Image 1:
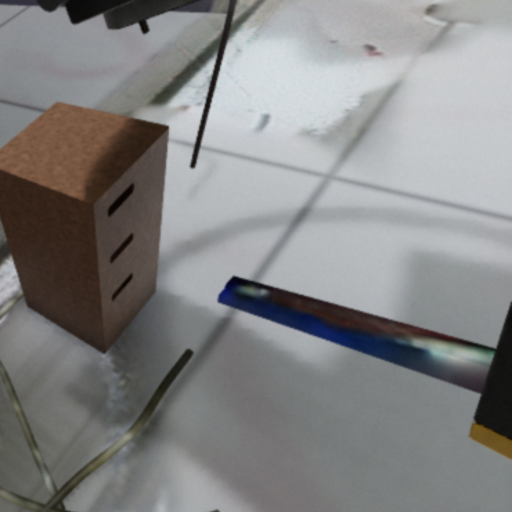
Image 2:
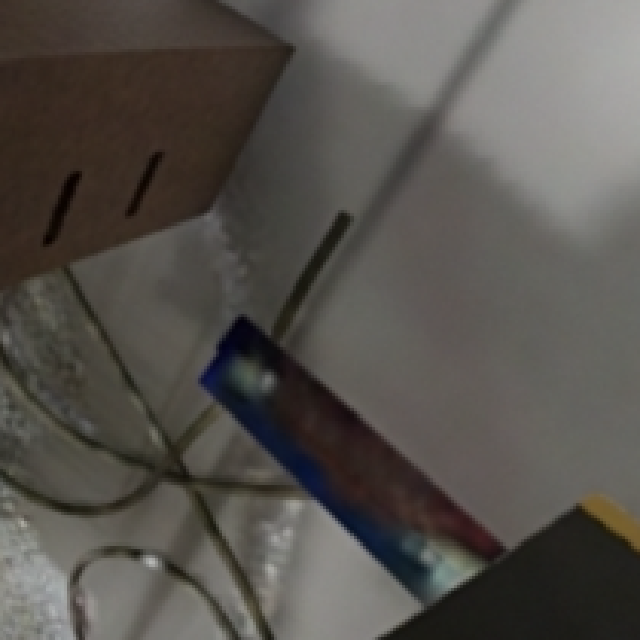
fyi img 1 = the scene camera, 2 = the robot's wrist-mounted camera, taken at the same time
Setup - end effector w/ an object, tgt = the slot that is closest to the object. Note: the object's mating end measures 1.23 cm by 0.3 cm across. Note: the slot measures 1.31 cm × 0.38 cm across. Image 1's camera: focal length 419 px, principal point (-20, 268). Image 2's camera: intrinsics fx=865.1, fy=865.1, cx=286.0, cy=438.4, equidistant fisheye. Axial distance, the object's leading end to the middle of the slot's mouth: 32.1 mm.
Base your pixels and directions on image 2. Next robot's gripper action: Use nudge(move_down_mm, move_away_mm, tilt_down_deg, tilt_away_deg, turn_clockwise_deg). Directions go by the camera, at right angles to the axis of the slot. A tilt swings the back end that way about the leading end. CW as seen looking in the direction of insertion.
nudge(-1.7, 1.7, -5, 8, -15)
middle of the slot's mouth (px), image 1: (121, 248)
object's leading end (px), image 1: (224, 288)
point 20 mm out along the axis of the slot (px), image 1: (181, 274)
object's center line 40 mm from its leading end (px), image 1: (428, 351)
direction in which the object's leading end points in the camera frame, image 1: [-0.64, -0.29, 0.71]
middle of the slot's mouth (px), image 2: (61, 209)
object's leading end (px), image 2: (220, 347)
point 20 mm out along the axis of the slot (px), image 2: (163, 287)
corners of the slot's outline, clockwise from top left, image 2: (67, 173), (84, 169), (55, 242), (39, 248)
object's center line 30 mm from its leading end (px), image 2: (386, 503)
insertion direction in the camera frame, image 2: [-0.78, -0.62, 0.12]
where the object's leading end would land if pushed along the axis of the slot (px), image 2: (50, 215)
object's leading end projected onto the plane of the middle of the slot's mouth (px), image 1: (120, 244)
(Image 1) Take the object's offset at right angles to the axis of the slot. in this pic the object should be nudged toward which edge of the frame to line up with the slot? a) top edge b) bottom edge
b
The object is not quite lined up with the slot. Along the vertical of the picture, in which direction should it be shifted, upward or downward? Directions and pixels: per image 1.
Downward
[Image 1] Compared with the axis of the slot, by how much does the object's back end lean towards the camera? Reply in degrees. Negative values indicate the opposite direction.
7
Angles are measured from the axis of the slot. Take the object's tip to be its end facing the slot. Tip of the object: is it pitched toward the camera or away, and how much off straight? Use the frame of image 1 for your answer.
Away, 7°
